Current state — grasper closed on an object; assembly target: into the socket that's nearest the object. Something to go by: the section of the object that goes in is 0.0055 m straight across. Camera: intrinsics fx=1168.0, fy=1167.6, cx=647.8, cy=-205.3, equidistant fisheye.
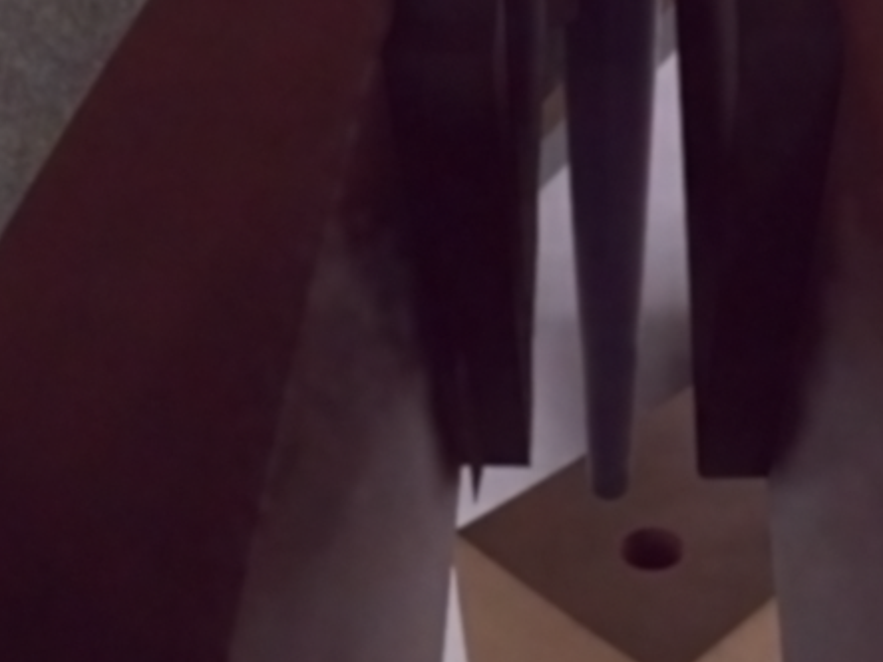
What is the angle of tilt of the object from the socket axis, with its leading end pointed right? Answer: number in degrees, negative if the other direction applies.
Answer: -1
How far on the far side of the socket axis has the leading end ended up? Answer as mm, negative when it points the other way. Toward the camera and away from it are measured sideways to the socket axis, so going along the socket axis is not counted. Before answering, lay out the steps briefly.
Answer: Leading end at (609, 491), socket at (652, 549)
Gap along the axis ≈ 12.4 mm
Pushed straight in, it lands at (611, 570)
Its miss has a component of 21.4 px toward the camera
Scale that way ≈ 6.11 px/mm
Offset = 21.4 / 6.11 = 3.5 mm
So: -3.5
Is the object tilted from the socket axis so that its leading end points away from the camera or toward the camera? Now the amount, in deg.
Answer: Away, 18°
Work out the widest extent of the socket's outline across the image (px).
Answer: 67 px
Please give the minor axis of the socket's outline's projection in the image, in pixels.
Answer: 44 px
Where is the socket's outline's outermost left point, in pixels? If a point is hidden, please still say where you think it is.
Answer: (618, 549)
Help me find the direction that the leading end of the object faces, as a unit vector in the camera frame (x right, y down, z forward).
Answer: [-0.02, 0.90, 0.44]
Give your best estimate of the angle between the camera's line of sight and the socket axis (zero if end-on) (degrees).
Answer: 45°
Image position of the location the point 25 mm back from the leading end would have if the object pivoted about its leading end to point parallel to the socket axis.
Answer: (606, 297)
